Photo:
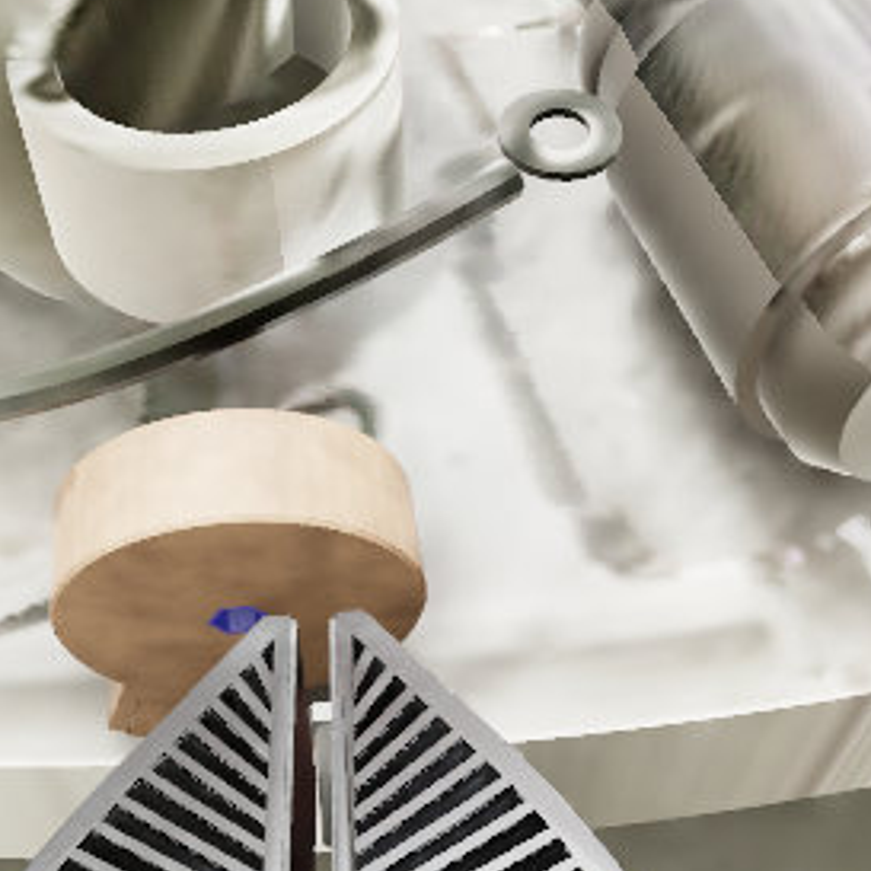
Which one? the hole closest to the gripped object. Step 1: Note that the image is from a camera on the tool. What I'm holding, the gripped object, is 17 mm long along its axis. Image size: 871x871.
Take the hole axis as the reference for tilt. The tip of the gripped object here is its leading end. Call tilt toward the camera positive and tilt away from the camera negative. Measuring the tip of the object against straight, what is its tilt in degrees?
-11°

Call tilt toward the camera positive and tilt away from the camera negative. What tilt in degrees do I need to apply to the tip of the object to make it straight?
+11°

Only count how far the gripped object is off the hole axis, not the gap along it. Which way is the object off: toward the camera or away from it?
Away from the camera, 2.6 mm.

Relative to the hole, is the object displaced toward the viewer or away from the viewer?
Away from the viewer
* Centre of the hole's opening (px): [239, 620]
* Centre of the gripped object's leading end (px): [325, 714]
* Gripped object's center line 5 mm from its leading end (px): [328, 750]
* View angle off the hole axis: 61 degrees

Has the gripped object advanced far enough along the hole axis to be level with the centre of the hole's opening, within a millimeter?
No
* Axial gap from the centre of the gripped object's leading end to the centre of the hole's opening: 11.7 mm
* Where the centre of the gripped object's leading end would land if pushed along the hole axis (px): [316, 624]
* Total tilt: 11 degrees
